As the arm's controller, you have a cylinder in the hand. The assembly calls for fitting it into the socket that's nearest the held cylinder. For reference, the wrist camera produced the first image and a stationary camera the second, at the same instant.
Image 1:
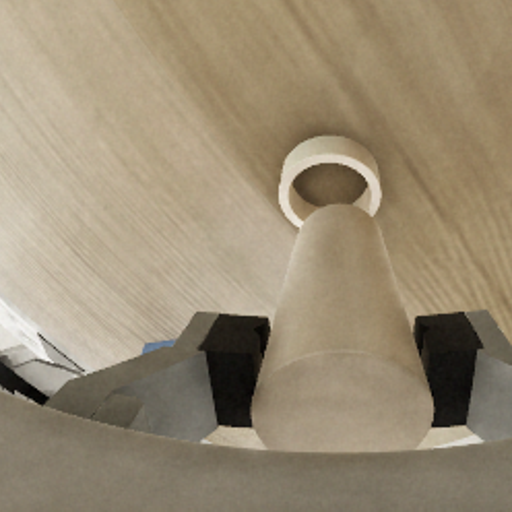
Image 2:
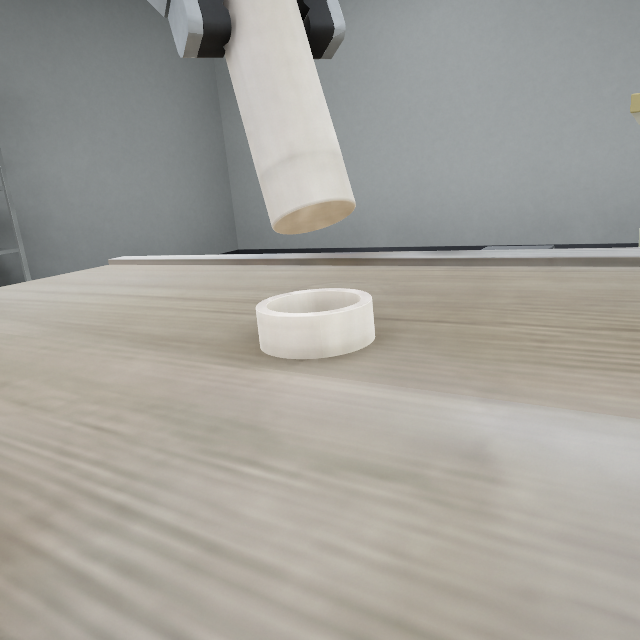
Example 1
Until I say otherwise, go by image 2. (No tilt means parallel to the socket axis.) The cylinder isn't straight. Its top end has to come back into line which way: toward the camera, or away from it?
toward
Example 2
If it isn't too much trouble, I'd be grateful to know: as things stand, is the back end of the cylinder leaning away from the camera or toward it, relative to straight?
Away
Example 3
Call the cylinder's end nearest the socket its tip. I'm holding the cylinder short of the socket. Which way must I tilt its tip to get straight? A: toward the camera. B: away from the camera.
B
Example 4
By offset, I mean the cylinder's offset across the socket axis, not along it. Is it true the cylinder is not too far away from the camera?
No
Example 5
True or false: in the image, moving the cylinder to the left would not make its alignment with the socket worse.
True
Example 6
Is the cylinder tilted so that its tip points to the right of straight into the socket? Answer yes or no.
yes
